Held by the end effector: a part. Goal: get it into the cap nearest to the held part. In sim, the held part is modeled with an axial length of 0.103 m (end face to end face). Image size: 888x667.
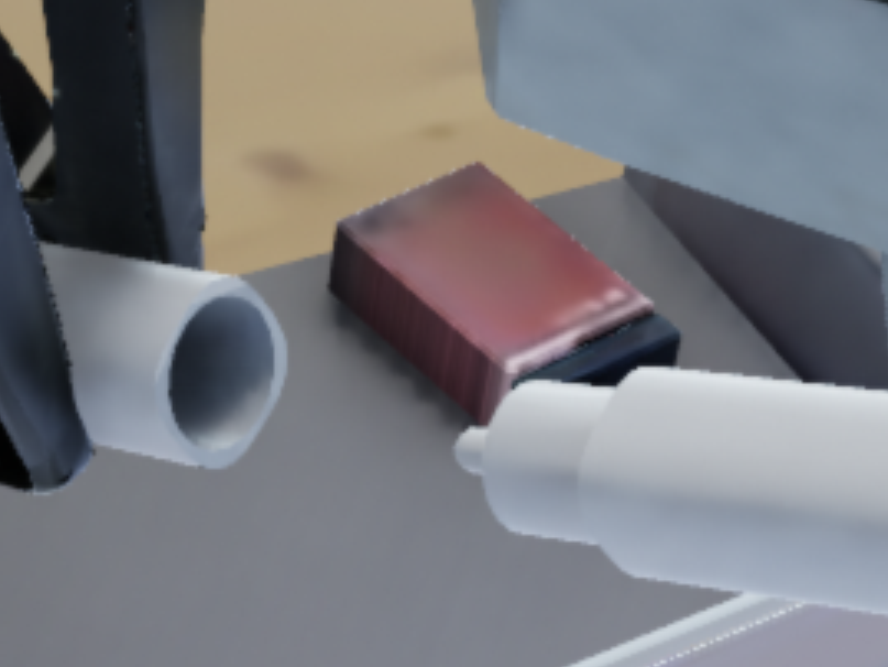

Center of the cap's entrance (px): (222, 373)
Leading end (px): (459, 447)
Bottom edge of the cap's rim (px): (206, 450)
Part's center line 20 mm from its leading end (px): (697, 479)
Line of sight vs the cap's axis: 49°
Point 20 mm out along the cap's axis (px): (441, 417)
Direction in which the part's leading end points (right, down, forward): [-0.73, -0.12, 0.67]
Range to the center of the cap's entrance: 27.8 cm

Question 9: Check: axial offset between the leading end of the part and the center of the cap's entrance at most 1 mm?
No
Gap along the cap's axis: 20.0 mm
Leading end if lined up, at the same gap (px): (440, 417)
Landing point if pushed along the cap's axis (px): (241, 402)
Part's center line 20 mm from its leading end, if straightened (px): (699, 498)

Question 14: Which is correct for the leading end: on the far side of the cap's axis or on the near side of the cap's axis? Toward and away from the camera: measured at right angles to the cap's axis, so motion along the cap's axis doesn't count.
Far side

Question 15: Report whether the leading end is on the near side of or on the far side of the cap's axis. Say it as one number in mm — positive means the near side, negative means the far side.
-2.7

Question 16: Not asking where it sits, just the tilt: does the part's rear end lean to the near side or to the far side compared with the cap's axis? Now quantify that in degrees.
2° to the near side

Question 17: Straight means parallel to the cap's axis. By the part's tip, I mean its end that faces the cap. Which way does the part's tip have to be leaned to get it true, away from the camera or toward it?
Toward

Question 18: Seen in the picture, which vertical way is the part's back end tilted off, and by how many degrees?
Up, 3°

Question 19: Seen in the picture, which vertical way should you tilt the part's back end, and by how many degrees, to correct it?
Down, 3°
